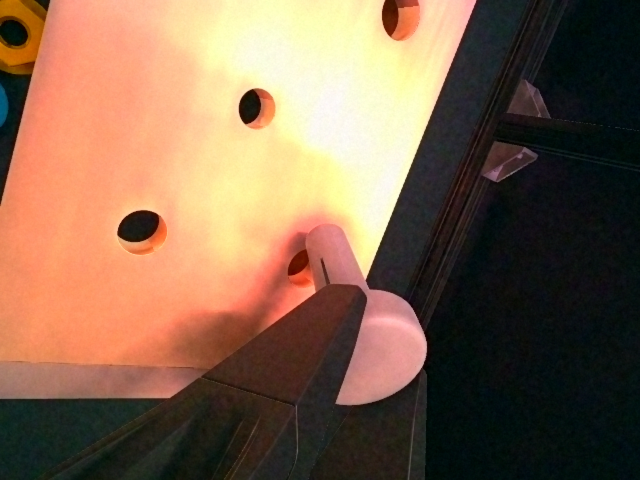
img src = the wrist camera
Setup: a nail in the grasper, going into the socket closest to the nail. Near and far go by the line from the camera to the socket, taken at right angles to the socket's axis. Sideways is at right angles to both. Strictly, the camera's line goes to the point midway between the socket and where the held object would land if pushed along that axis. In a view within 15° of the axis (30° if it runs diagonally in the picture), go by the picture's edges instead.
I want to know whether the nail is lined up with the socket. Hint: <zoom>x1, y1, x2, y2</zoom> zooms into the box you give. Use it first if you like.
<zoom>250, 160, 420, 330</zoom>
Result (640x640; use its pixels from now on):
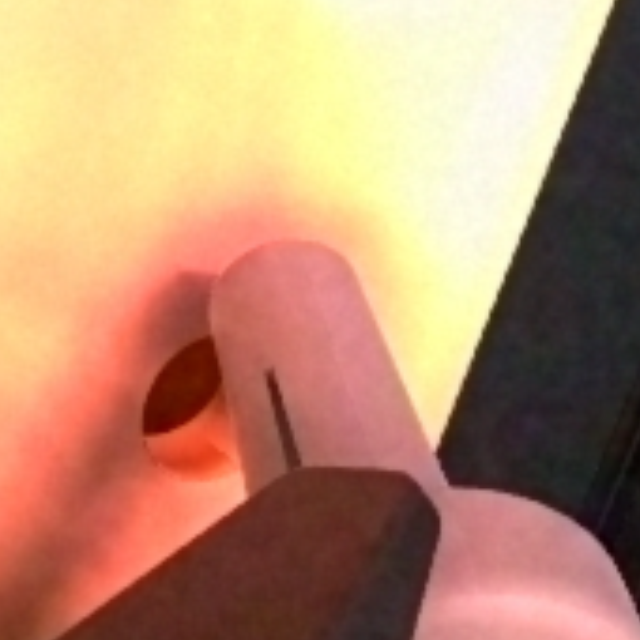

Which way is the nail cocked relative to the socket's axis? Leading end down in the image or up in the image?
Up

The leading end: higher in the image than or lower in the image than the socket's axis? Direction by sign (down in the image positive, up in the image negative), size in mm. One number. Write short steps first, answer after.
Leading end at x=284, y=302, socket at x=214, y=408
Gap along the axis ≈ 11.1 mm
Pushed straight in, it lands at x=226, y=263
Its miss has a component of 123.8 px up in the image
Scale that way ≈ 10.22 px/mm
Offset = 123.8 / 10.22 = 12.1 mm
Answer: -12.1

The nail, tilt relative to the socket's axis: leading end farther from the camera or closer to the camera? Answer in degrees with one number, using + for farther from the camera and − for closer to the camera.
6

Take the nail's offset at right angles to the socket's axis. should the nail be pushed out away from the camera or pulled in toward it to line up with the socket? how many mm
pushed out away from the camera, 9.1 mm

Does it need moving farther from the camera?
Yes.
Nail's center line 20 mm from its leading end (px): x=328, y=440
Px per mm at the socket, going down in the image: 10.1
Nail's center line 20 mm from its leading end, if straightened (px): x=408, y=382
